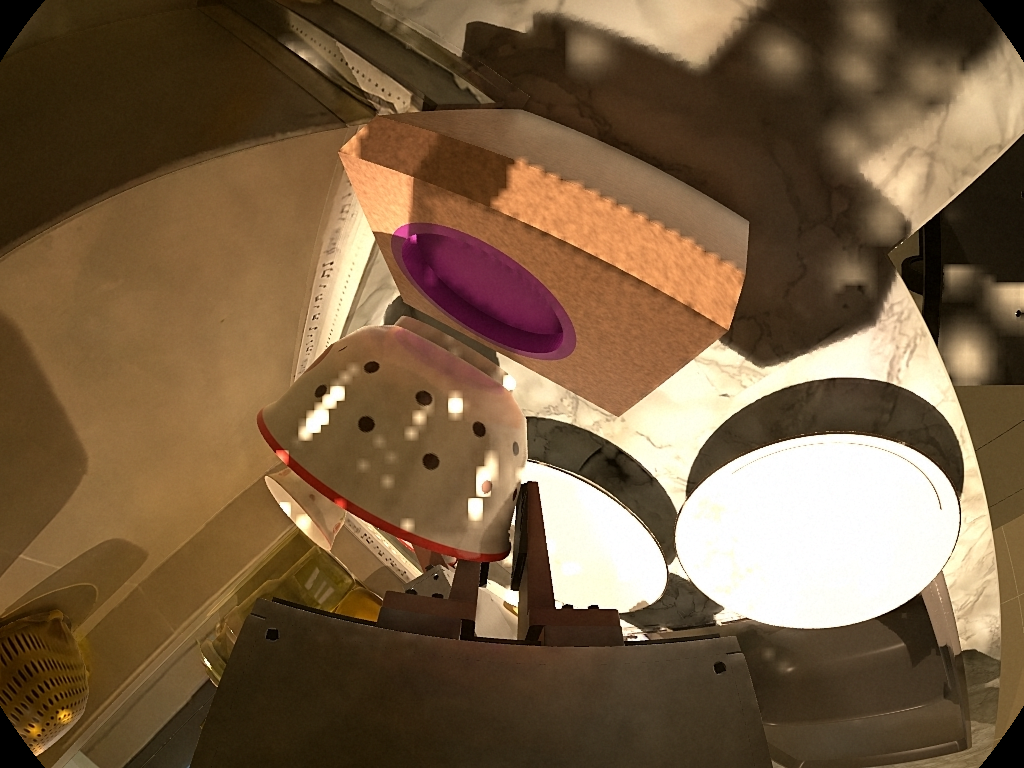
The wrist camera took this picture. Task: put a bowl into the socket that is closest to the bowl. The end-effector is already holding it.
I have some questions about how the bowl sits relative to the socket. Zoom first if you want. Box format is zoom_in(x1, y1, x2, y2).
zoom_in(250, 170, 620, 540)
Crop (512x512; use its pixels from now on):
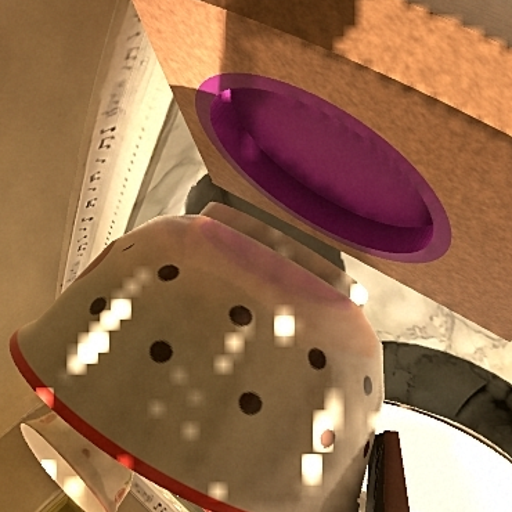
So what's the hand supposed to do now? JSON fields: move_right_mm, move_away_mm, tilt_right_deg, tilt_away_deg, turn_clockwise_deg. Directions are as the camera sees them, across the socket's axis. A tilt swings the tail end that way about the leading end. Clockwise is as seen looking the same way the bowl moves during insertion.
{"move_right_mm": -4.5, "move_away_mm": -6.6, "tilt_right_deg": -2, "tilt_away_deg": -8, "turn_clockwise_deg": 0}
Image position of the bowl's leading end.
[287, 250]
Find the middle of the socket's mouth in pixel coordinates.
[316, 178]
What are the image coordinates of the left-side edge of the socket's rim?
[209, 110]
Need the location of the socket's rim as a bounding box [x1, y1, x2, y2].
[209, 87, 433, 253]
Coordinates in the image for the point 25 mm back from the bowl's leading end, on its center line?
[245, 324]
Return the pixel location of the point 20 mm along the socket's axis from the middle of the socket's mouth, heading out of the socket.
[280, 233]
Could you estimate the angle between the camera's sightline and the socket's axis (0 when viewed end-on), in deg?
68
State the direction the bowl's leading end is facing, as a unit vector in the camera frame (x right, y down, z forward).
[0.49, -0.87, 0.11]
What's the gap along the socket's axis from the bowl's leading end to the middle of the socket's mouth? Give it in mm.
21.2 mm
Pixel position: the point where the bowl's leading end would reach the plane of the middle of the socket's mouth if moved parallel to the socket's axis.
[324, 193]
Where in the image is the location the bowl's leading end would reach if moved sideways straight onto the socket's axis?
[277, 237]
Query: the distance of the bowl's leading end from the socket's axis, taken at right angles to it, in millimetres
7.9
